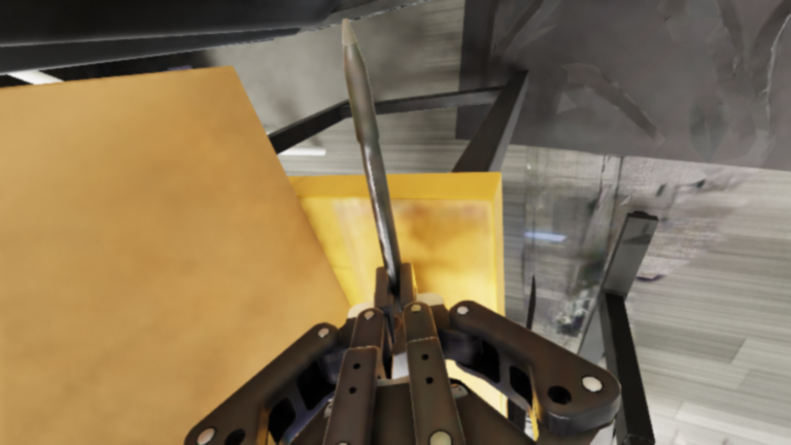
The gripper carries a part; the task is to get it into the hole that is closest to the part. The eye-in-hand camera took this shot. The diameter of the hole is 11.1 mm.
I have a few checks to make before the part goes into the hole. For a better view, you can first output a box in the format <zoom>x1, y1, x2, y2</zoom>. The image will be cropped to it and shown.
<zoom>350, 240, 460, 350</zoom>
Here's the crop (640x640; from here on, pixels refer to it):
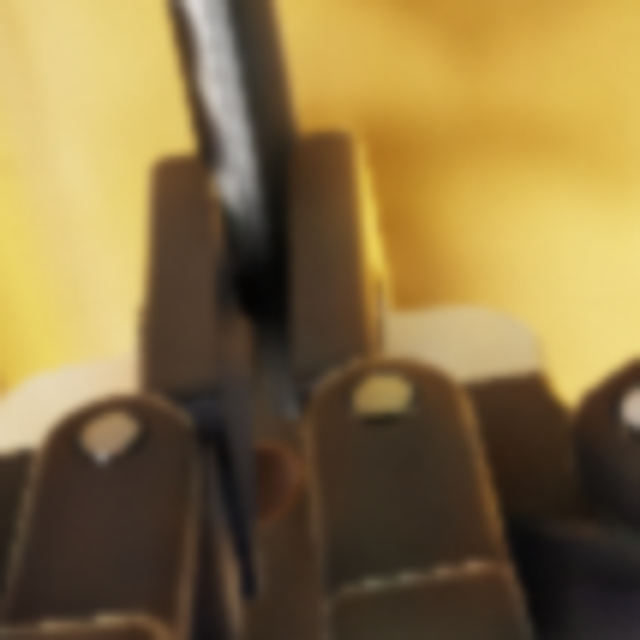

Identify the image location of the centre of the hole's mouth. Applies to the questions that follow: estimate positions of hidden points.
x=245, y=488

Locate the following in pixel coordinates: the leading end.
x=299, y=400

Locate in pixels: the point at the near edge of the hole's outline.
x=258, y=523

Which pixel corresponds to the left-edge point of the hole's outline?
x=194, y=511

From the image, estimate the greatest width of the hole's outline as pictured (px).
112

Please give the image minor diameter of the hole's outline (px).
74

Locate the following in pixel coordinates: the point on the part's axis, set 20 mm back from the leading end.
x=264, y=220

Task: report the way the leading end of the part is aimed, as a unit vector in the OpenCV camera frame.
[0.17, 0.93, 0.33]

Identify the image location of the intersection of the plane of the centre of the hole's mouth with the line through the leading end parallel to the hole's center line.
x=333, y=485

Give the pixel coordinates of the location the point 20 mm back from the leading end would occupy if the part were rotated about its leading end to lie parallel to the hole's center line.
x=234, y=238

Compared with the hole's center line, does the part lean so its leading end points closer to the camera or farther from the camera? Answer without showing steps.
Closer

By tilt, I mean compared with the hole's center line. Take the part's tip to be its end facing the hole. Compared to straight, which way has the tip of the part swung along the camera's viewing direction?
Toward the camera

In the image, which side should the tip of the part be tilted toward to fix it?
Right

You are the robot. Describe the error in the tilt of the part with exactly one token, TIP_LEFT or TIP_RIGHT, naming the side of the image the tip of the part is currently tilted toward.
TIP_LEFT

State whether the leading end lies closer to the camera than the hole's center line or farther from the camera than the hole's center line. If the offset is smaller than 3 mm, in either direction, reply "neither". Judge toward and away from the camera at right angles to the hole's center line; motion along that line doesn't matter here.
Closer

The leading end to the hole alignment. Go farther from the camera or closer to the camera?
Farther
